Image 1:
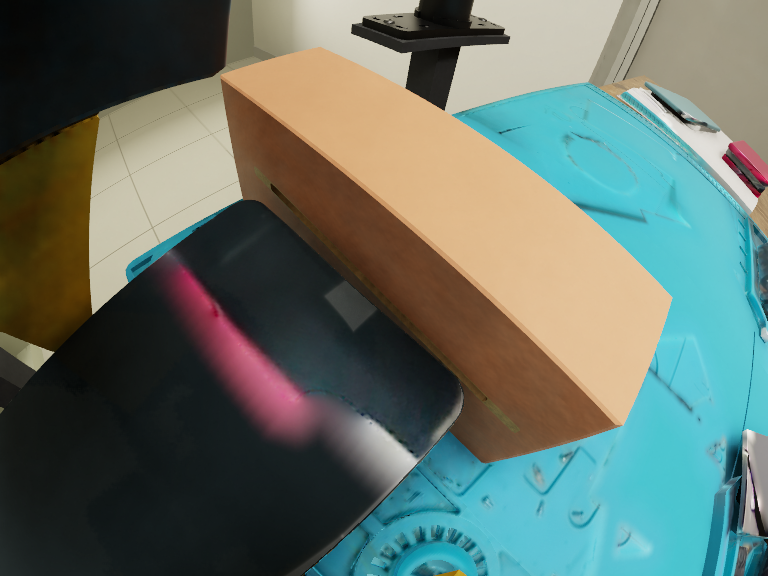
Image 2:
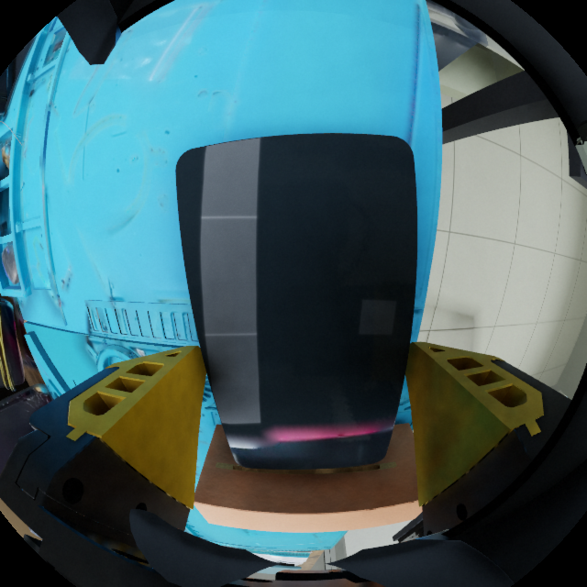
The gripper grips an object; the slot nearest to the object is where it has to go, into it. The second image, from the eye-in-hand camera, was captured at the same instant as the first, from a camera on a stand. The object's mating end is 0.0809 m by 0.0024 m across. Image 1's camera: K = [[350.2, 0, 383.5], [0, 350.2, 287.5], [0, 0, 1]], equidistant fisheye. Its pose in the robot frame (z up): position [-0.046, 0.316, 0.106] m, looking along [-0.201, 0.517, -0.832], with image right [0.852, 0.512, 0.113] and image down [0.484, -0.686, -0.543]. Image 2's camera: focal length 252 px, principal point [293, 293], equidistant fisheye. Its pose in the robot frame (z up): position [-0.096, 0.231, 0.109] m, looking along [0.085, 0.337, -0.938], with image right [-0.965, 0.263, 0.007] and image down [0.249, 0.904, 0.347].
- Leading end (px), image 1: [346, 279]
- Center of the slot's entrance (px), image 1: [360, 275]
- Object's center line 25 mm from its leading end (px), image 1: [265, 347]
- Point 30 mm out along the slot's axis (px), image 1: [255, 348]
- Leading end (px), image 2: [310, 468]
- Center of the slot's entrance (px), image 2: [307, 471]
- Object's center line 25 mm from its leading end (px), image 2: [309, 440]
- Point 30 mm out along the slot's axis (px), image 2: [310, 441]
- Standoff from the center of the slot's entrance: 0.30 cm
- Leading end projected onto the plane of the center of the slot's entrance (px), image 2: [310, 471]
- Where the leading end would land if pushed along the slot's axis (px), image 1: [356, 272]
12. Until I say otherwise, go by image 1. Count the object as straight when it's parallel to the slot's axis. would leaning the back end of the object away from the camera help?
no
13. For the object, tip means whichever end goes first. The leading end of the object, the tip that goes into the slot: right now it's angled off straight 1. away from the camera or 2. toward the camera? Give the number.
2
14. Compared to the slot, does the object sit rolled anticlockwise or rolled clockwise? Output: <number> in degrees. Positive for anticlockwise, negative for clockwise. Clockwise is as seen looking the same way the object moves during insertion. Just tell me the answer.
-1
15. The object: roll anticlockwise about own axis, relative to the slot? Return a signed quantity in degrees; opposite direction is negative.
-1
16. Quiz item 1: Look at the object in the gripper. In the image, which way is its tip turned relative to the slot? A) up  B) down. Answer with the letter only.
A
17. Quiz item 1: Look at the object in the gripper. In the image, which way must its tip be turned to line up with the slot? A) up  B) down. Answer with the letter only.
B
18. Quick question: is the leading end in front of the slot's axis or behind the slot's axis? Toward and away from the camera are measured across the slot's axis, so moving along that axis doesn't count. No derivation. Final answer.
Behind
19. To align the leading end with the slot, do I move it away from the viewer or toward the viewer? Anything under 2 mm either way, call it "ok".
ok
